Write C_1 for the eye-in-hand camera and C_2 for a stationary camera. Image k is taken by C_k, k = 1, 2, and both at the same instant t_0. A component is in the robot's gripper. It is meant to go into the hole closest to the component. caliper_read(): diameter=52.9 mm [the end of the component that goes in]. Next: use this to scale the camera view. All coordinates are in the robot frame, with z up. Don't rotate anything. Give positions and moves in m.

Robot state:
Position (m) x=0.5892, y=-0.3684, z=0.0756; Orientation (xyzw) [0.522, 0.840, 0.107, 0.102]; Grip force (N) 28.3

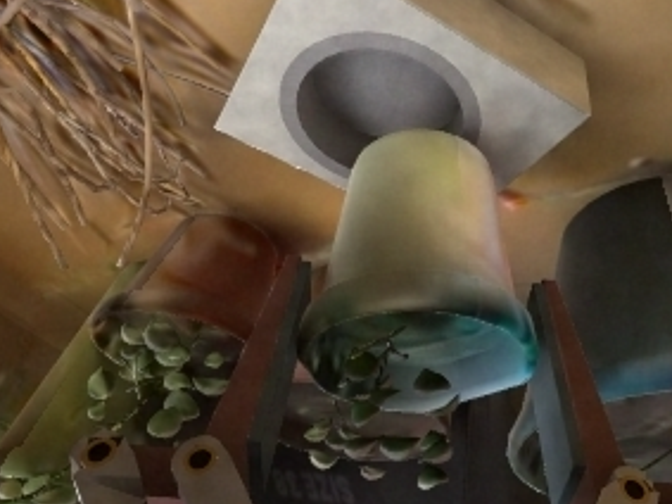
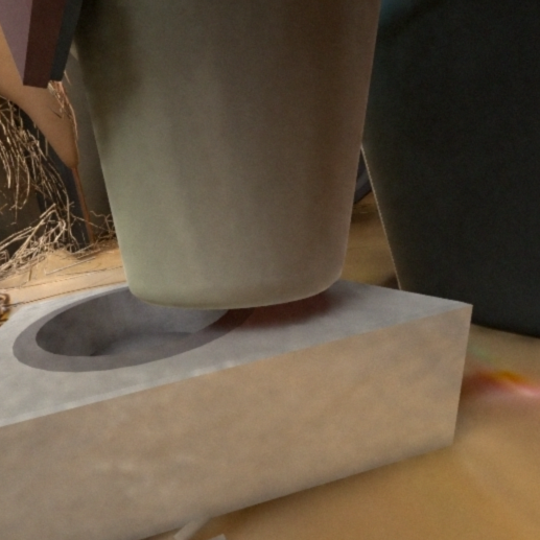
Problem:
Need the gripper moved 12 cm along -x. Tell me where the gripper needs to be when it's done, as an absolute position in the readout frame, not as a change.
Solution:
x=0.4692, y=-0.3684, z=0.0756

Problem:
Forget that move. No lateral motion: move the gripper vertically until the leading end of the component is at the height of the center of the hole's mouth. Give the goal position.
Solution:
x=0.5892, y=-0.3684, z=0.0717
